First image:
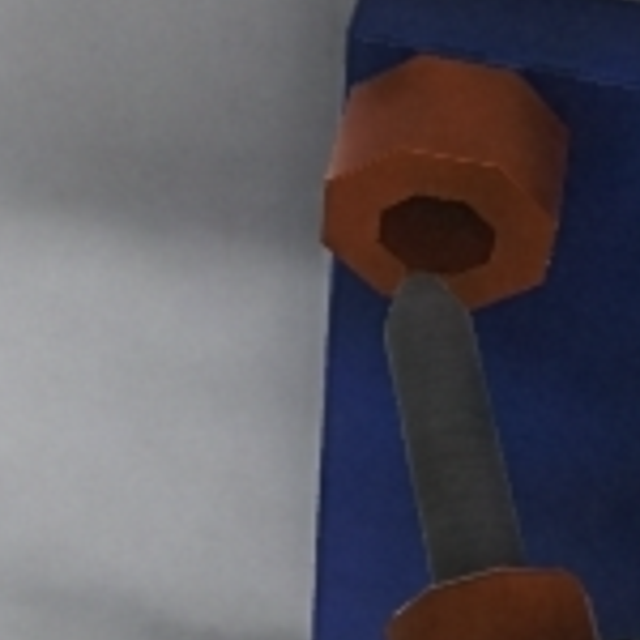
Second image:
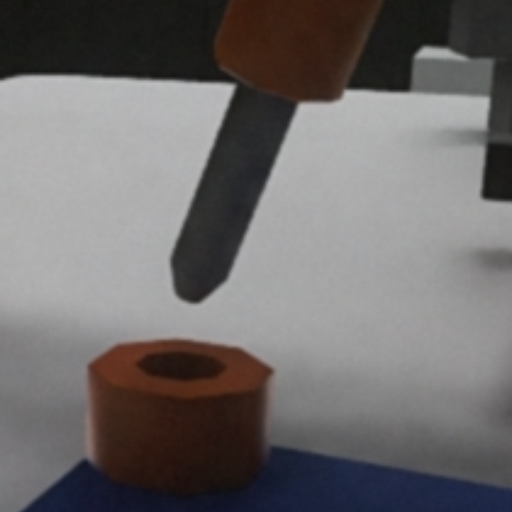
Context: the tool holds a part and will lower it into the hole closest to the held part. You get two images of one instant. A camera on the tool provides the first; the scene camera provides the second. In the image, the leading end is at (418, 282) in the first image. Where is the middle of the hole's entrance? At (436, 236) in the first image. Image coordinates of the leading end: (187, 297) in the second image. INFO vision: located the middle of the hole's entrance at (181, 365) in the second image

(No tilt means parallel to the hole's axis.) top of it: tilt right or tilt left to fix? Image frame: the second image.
left

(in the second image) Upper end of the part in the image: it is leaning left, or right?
right

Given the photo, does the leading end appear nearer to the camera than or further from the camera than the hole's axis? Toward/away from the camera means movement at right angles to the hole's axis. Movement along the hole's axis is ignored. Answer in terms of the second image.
Further

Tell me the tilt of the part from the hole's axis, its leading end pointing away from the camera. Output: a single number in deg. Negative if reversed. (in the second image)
10

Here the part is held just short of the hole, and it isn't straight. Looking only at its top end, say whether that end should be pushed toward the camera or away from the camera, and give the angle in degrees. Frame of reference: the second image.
Away from the camera, 10°

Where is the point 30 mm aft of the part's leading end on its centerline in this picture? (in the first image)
(492, 633)

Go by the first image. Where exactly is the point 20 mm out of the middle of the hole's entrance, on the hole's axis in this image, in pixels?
(397, 432)

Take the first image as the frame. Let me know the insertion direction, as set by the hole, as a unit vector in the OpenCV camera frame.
[0.13, -0.78, 0.61]

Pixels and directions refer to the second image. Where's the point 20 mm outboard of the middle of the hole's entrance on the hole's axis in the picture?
(188, 196)

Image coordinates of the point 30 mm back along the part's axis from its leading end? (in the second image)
(281, 57)

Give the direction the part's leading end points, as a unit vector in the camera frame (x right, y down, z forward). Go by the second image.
[-0.29, 0.84, 0.45]

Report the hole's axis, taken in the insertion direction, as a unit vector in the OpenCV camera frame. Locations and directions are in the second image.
[-0.02, 0.96, 0.28]

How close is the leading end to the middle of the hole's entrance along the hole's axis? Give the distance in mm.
7.5 mm

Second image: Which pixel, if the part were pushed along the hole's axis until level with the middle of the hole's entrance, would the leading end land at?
(184, 358)

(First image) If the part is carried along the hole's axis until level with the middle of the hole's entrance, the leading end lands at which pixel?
(432, 213)
